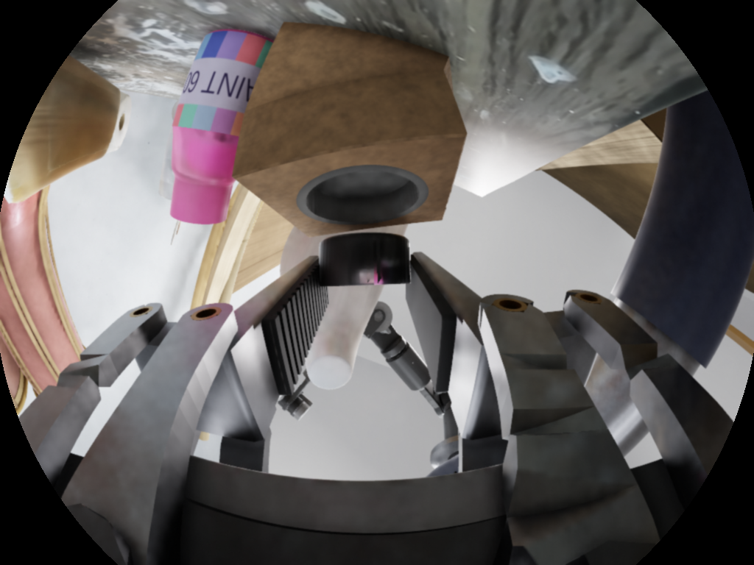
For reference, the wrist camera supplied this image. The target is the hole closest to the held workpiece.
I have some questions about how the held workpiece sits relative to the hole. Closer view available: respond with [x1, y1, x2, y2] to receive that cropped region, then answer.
[250, 140, 480, 370]
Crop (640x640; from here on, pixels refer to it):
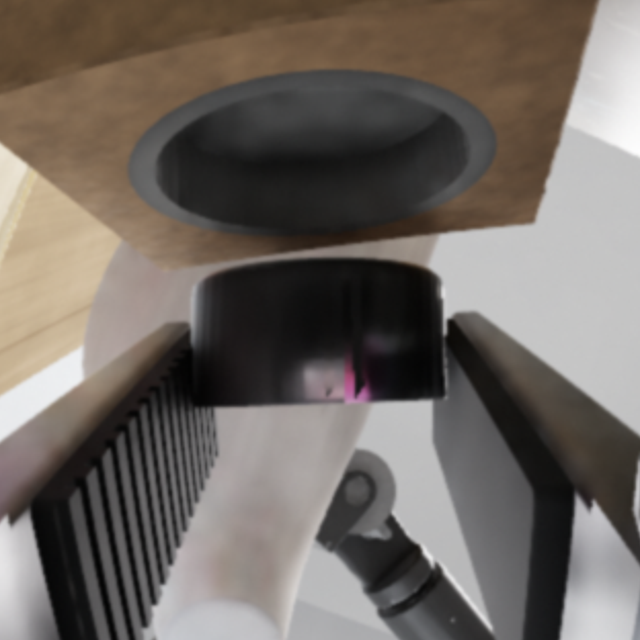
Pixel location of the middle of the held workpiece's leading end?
(317, 279)
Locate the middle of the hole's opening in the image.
(313, 170)
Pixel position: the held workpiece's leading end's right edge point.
(440, 276)
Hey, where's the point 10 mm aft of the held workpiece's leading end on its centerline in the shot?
(319, 350)
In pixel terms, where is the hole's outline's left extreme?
(158, 186)
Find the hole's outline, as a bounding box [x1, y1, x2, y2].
[154, 86, 470, 228]
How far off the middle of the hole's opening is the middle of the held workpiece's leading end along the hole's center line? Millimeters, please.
8.0 mm
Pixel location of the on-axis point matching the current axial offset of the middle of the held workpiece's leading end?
(318, 232)
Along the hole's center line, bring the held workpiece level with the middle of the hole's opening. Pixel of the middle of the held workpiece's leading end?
(312, 227)
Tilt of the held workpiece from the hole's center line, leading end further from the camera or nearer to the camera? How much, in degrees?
8 degrees nearer
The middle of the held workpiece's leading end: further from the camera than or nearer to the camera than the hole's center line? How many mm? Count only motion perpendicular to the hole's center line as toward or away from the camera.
18.7 mm further
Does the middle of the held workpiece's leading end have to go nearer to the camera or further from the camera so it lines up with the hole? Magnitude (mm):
18.7 mm nearer
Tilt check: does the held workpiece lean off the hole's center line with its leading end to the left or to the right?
Right
